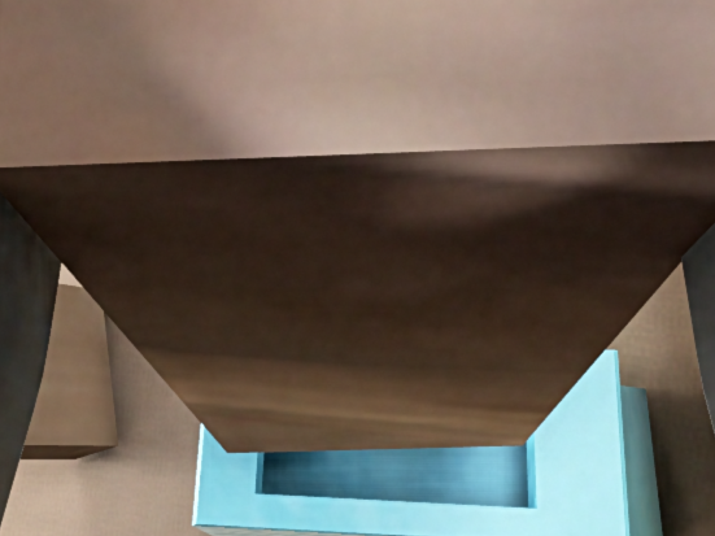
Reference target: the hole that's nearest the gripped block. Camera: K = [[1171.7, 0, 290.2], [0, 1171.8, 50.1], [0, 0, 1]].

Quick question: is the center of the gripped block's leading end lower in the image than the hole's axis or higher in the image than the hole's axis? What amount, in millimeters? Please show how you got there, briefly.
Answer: Leading end at (371, 391), hole at (395, 443)
Gap along the axis ≈ 16.3 mm
Pushed straight in, it lands at (372, 409)
Its miss has a component of 33.7 px up in the image
Scale that way ≈ 6.63 px/mm
Offset = 33.7 / 6.63 = 5.1 mm
=> Higher, 5.1 mm

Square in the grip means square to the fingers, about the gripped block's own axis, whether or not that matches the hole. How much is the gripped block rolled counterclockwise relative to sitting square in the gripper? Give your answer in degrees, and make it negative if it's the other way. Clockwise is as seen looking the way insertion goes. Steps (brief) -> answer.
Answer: Across its leading end, its midline runs from (227, 395) to (516, 387)
Square in the fingers, that would run from (227, 388) to (517, 395)
So it's rolled about 3° counterclockwise
=> 3

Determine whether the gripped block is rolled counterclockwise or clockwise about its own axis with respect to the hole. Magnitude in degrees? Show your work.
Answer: Across its leading end, its midline runs from (227, 395) to (516, 387)
Matched to the hole, that would run from (228, 385) to (517, 398)
So it's rolled about 4° counterclockwise
=> Counterclockwise, 4°
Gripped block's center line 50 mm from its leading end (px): (371, 310)
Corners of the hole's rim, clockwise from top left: (262, 381), (533, 393), (536, 508), (254, 493)
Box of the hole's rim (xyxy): [254, 381, 536, 508]
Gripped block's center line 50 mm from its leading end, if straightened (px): (368, 310)
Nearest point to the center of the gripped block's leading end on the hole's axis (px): (396, 427)
